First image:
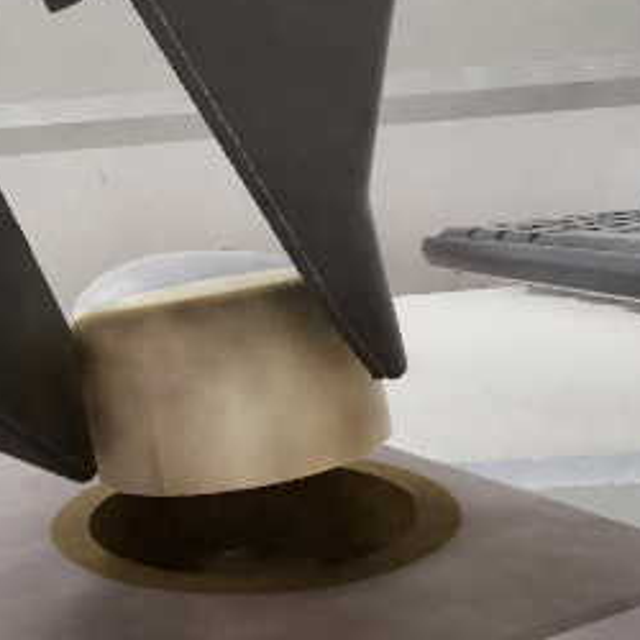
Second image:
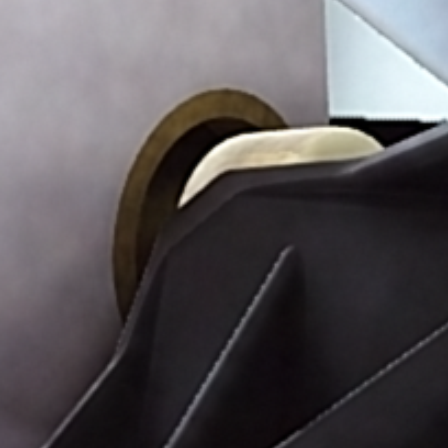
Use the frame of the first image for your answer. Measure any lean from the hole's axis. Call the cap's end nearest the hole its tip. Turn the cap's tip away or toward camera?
away

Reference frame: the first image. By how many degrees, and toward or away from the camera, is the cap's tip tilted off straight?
3 degrees, toward the camera.

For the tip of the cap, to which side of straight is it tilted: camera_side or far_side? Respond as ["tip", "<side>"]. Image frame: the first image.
["tip", "camera_side"]

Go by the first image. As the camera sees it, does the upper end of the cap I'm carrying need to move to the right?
Yes

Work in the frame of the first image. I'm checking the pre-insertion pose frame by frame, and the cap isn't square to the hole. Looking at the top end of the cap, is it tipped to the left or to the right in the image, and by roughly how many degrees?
To the left, about 6°
